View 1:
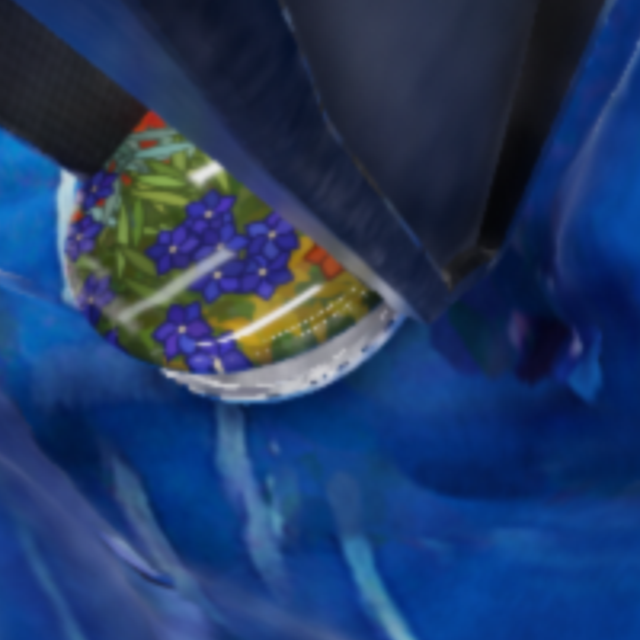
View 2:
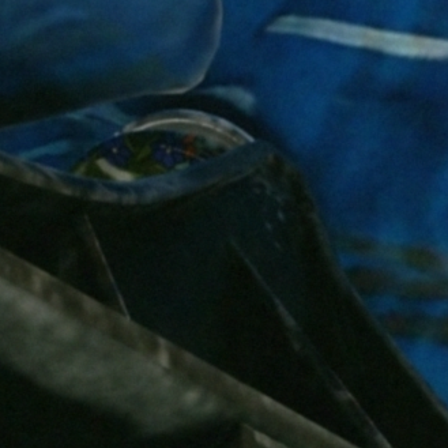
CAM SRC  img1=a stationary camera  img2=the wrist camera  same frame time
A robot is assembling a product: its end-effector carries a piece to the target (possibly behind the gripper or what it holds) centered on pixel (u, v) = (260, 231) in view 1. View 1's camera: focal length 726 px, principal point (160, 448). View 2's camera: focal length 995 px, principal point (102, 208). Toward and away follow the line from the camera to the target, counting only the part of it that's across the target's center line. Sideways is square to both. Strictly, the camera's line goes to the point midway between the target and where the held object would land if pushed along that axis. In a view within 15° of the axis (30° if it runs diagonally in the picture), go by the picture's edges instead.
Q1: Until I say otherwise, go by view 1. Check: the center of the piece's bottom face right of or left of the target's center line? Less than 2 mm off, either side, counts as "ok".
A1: ok
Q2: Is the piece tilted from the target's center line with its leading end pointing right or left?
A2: left
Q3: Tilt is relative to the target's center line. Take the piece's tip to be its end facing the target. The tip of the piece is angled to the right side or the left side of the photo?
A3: It is angled to the left side.
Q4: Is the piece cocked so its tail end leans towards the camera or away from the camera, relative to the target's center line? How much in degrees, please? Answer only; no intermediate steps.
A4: away, 5 deg
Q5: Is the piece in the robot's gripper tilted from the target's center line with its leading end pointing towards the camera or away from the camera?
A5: towards
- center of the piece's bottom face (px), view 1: (242, 208)
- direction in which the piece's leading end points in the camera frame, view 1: [0.37, 0.40, 0.84]
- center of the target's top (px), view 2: (183, 220)
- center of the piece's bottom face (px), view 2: (167, 234)
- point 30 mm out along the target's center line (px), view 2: (111, 279)
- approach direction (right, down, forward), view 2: [0.46, -0.31, 0.83]
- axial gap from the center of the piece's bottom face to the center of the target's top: 6 mm
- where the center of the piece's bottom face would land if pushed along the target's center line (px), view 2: (181, 223)
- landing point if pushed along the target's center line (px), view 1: (265, 232)
